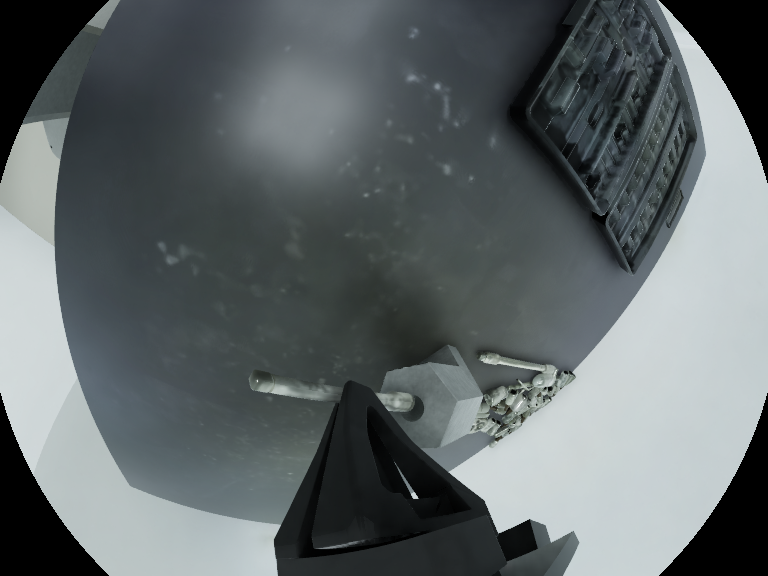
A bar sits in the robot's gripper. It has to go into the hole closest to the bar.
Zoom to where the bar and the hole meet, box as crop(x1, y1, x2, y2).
crop(350, 340, 450, 440)
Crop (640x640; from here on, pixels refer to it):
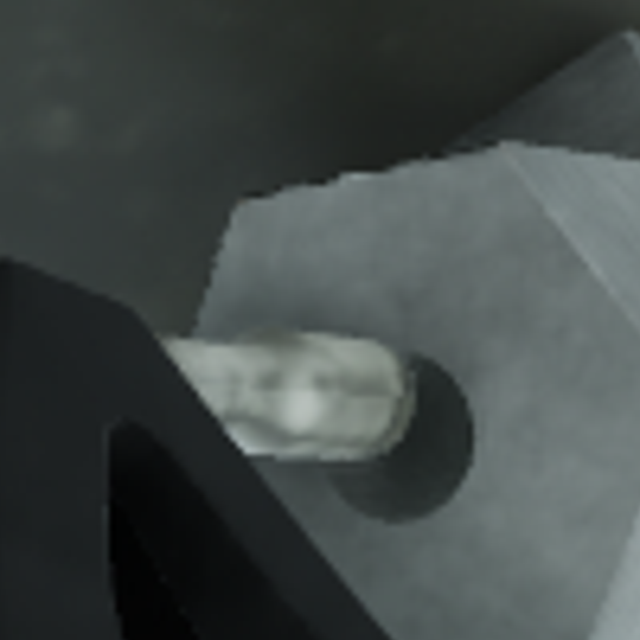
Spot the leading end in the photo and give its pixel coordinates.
(371,399)
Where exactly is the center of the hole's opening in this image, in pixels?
(393,436)
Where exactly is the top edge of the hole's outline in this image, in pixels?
(384,348)
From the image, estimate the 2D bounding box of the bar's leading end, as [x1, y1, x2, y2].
[322, 341, 422, 458]
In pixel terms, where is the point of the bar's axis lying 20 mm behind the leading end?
(237,388)
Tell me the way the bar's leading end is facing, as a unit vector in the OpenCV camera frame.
[0.63, 0.37, 0.69]
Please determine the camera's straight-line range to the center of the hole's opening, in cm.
17.2 cm
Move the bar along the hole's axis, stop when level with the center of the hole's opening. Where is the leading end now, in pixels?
(397,396)
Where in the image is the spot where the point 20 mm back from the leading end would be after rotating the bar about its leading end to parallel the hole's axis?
(248,410)
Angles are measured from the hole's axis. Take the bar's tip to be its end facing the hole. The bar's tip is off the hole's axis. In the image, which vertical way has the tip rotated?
Down
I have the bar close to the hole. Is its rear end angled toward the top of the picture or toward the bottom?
Top
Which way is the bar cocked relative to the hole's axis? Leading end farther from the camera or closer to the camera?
Closer
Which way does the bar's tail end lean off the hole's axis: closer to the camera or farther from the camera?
Farther
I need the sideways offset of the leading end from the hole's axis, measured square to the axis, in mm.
3.9 mm
